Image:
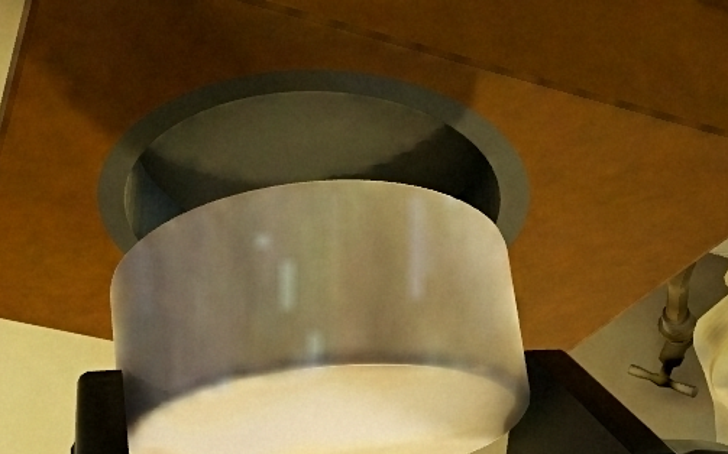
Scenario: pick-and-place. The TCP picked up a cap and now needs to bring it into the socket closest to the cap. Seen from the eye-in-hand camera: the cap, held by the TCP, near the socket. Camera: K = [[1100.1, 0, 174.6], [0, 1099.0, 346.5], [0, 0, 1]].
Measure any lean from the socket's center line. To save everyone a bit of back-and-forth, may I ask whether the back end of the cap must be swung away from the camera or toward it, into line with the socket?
Toward
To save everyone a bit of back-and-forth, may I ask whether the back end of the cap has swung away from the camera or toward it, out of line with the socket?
Away
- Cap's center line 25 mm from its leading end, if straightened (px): (300, 420)
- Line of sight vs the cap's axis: 64.6 degrees
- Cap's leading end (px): (304, 276)
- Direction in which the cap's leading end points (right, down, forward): [-0.06, -0.92, 0.38]
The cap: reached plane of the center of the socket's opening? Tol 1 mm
No
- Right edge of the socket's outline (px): (498, 217)
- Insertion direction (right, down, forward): [0.07, -0.88, 0.46]
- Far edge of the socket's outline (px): (305, 307)
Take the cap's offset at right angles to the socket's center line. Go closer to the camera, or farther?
Farther.
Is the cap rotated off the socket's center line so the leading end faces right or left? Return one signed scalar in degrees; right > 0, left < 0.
-7.0
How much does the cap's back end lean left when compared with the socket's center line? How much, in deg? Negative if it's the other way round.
-7.0
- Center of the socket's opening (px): (308, 215)
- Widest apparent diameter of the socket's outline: 376 px
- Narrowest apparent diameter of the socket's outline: 215 px
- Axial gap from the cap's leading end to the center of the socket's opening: 19.9 mm
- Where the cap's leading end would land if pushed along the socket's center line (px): (306, 174)
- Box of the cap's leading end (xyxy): [111, 174, 503, 349]
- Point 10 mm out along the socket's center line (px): (307, 263)
